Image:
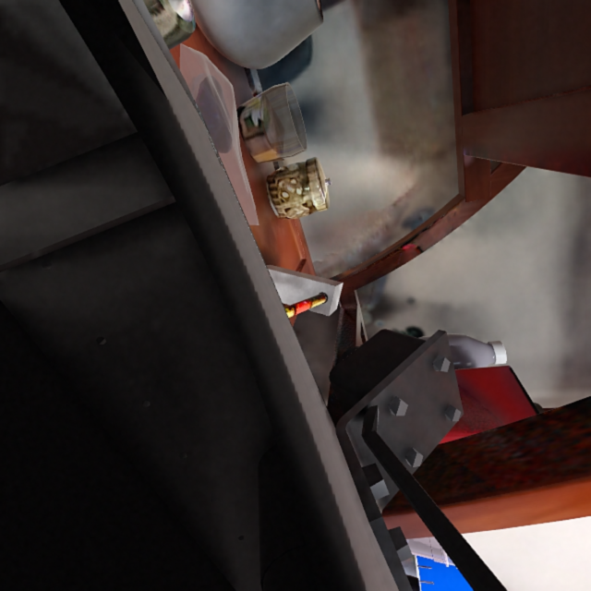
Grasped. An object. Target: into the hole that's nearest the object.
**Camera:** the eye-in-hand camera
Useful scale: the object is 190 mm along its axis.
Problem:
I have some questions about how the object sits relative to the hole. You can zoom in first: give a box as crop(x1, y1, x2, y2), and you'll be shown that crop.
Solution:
crop(280, 240, 380, 340)
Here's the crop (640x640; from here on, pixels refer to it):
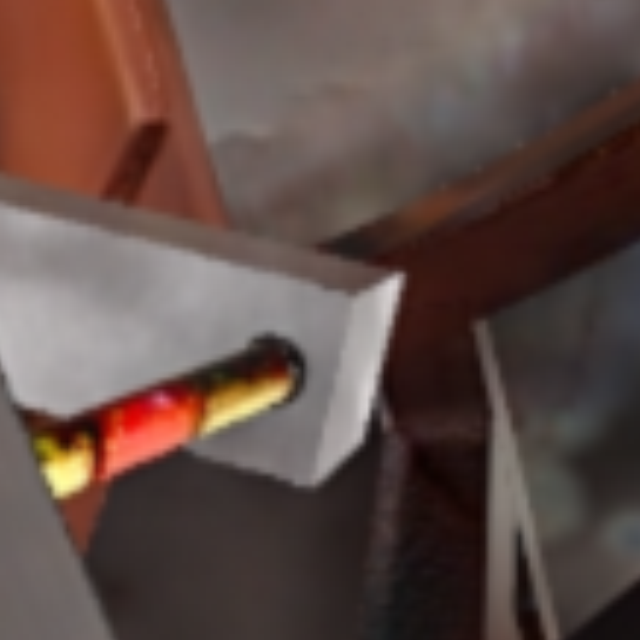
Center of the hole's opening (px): (269, 371)
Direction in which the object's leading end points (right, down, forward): [0.61, -0.21, 0.76]
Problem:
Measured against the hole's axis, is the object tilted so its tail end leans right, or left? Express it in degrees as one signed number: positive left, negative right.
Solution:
21
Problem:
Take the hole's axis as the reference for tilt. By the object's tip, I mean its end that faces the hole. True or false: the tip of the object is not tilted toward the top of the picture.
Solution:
False
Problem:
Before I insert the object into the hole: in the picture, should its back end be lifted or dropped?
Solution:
Lifted
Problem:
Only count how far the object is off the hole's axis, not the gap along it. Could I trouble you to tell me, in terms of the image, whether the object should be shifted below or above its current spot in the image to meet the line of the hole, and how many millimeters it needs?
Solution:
Below, 2.1 mm
